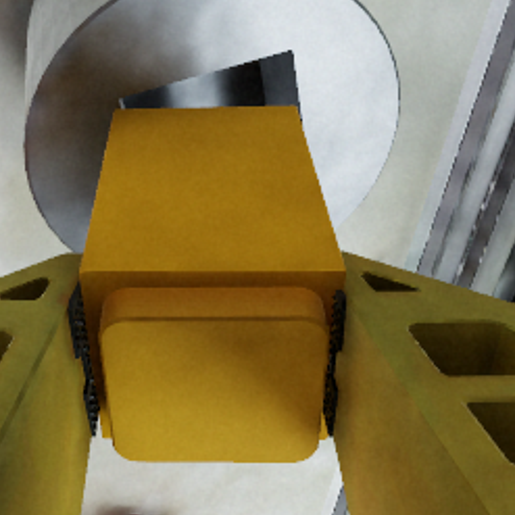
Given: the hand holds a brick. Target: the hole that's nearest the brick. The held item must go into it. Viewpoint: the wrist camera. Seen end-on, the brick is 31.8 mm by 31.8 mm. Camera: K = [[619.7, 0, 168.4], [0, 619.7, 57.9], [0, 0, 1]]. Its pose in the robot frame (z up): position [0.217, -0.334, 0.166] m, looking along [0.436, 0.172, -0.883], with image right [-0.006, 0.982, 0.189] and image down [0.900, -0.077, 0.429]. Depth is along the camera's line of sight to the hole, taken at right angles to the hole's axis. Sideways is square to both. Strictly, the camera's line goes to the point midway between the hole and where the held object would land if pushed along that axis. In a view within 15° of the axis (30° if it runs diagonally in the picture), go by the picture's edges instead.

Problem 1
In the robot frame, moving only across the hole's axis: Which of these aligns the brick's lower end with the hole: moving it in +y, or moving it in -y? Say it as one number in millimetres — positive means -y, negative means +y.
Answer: -4

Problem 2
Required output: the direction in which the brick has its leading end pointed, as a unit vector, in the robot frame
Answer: [0.00, 0.22, -0.98]

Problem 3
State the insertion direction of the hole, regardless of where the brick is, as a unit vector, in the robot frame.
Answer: [0.00, 0.00, -1.00]

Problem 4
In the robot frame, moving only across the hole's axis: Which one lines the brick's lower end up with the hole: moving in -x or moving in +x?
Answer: -x

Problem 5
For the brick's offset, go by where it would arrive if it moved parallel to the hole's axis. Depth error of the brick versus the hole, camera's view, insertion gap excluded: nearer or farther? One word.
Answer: farther

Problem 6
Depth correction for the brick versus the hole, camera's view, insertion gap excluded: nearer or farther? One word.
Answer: nearer

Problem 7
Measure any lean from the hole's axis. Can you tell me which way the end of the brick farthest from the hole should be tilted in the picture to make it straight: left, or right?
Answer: Right

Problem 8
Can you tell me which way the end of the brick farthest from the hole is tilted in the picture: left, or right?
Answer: Left

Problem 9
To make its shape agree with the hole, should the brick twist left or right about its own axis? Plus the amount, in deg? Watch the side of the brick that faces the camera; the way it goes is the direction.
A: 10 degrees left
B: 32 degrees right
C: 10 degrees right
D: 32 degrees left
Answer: A

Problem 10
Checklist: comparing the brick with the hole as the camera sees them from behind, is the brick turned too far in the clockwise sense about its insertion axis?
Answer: Yes

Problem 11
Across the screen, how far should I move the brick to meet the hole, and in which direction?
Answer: 5 mm to the right

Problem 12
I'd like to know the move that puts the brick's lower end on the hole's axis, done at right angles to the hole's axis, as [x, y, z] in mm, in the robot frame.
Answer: [-4.2, 4.1, 0.0]

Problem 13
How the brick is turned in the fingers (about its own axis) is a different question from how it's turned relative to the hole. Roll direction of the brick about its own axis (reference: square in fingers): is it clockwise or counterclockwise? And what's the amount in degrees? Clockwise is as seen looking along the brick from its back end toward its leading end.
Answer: 0 degrees
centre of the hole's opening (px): [221, 146]
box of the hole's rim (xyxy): [118, 48, 311, 233]
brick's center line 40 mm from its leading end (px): [213, 375]
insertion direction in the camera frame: [-0.19, -0.43, 0.88]
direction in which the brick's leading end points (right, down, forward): [0.03, -0.44, 0.90]
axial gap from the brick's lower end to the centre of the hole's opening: 5 mm
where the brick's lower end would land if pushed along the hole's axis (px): [200, 166]
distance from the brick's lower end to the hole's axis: 6 mm
